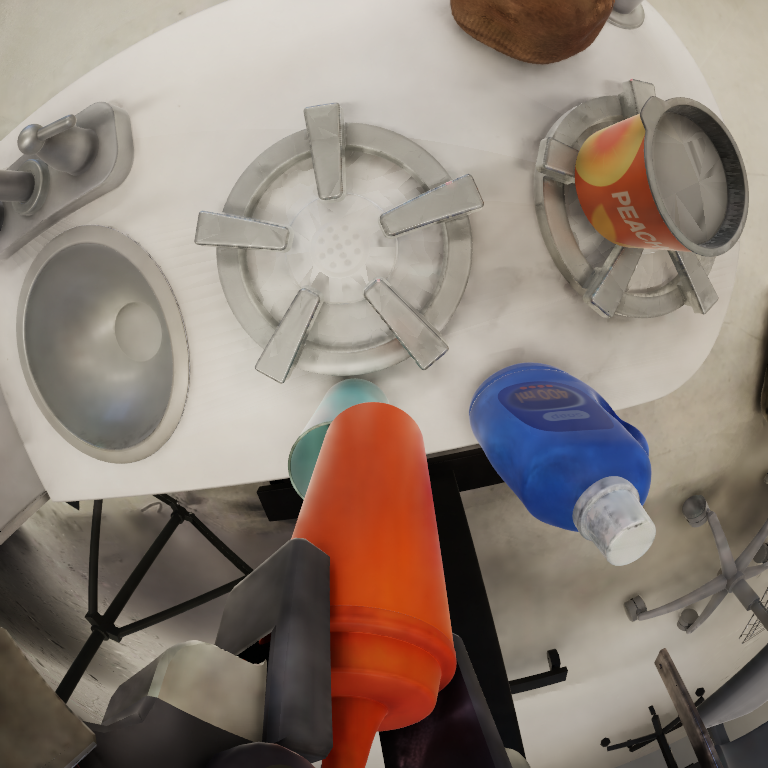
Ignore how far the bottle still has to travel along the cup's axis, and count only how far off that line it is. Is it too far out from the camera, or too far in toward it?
Too far in toward the camera, 24.4 mm.

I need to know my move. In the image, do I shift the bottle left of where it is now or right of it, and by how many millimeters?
Left of it, 10.2 mm
